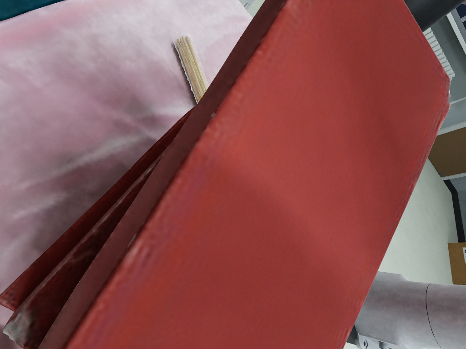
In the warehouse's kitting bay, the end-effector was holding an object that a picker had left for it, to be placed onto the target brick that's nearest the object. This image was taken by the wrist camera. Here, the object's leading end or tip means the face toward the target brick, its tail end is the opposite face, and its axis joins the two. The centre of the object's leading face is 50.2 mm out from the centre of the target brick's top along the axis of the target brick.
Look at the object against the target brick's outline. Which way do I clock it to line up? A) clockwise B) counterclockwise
A
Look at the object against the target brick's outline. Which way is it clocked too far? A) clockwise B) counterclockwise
B
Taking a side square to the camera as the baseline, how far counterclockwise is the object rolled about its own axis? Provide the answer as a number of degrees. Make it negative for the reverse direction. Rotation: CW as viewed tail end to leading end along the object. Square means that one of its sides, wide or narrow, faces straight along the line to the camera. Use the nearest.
-11
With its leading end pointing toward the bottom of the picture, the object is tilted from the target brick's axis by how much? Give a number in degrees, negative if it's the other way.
-17
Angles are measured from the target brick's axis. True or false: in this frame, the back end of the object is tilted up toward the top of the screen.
False
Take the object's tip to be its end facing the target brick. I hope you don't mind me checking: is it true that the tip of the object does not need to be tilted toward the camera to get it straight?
No
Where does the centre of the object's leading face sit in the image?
(249, 198)
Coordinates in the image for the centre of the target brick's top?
(210, 209)
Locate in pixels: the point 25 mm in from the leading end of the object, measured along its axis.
(271, 206)
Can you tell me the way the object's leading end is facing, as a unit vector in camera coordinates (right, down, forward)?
[-0.42, -0.08, 0.91]
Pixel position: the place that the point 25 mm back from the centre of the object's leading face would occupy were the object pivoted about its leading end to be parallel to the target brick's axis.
(277, 190)
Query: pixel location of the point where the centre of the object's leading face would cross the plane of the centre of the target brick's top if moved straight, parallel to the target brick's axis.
(209, 210)
